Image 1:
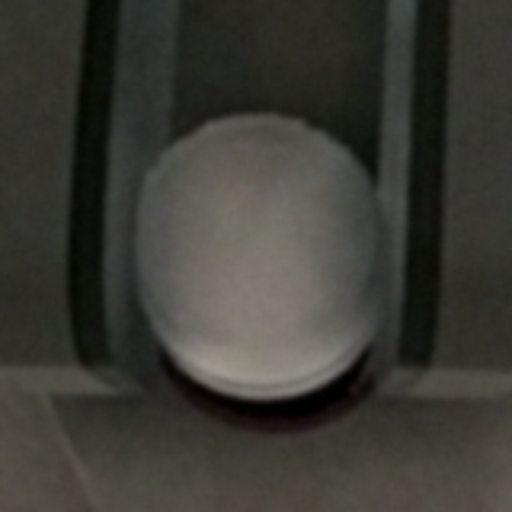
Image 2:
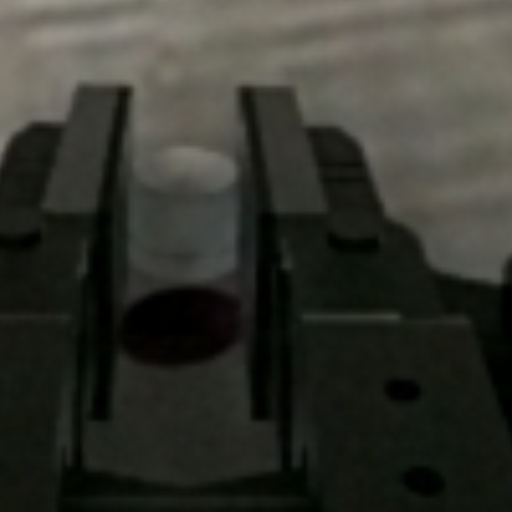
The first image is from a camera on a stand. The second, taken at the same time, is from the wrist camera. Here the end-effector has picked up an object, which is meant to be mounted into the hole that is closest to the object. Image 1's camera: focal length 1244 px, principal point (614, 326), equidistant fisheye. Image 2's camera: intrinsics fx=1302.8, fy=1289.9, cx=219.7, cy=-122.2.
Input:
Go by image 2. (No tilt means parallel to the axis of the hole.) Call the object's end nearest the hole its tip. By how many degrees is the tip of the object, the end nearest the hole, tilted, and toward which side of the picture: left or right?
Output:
7° to the left

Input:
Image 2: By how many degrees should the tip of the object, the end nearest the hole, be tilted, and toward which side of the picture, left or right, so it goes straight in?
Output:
7° to the right

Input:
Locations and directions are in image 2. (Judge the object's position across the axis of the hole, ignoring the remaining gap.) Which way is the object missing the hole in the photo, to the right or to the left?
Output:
It's missing it to the right.
